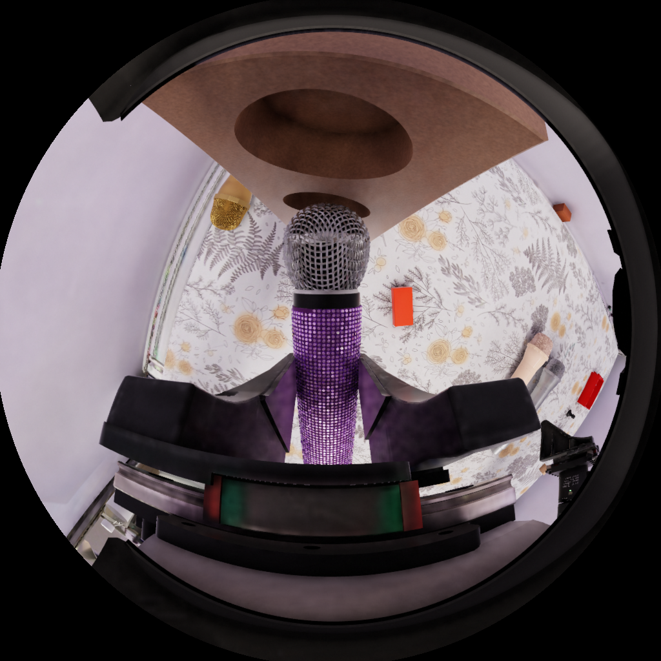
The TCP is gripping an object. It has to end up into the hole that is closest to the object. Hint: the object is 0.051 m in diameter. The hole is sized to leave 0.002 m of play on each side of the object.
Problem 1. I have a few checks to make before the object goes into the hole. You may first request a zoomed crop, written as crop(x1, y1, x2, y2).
crop(100, 110, 490, 500)
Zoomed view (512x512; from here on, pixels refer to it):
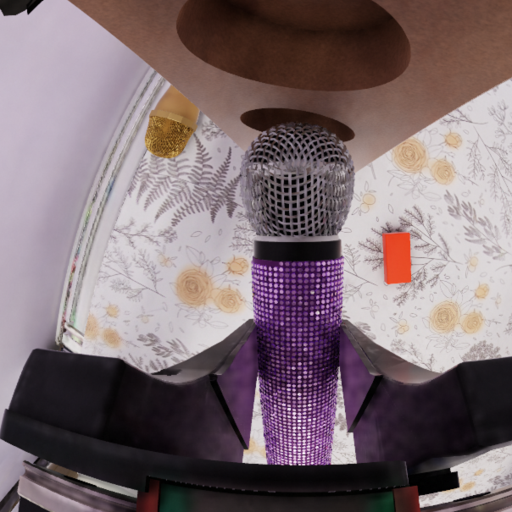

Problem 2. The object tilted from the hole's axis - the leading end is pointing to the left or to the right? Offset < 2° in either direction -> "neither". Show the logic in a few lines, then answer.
Leading end at [297, 124]
50 mm back along its center line: [297, 232]
If it were straight, that would be at [279, 230]
The difference has a component of 17.8 px to the right
At about 2.22 px/mm, that's 17.8 / 2.22 = 8.0 mm
Its back end leans asin(8.0 / 50) = 9° that way, so its leading end points to the left
Answer: left

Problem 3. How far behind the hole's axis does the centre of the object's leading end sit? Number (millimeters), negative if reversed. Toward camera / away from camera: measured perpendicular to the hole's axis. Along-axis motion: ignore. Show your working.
Leading end at [297, 124], hole at [297, 127]
Gap along the axis ≈ 0.7 mm
Pushed straight in, it lands at [297, 123]
Its miss has a component of 4.3 px toward the viewer
Scale that way ≈ 0.55 px/mm
Offset = 4.3 / 0.55 = 7.8 mm
Answer: -7.8

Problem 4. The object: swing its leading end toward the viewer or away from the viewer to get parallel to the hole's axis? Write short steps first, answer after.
If it were straight, the object would be seen about 74° from end-on
It's seen about 72° from end-on
Its back end leans 74 - 72 = 2° toward the viewer, so its leading end points away from the viewer
Answer: toward
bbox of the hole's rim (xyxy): [240, 108, 354, 142]
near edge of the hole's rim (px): [300, 110]
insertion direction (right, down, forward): [0.16, -0.95, -0.26]
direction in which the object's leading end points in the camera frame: [0.00, -0.97, -0.23]
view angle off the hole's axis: 75°
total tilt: 10°
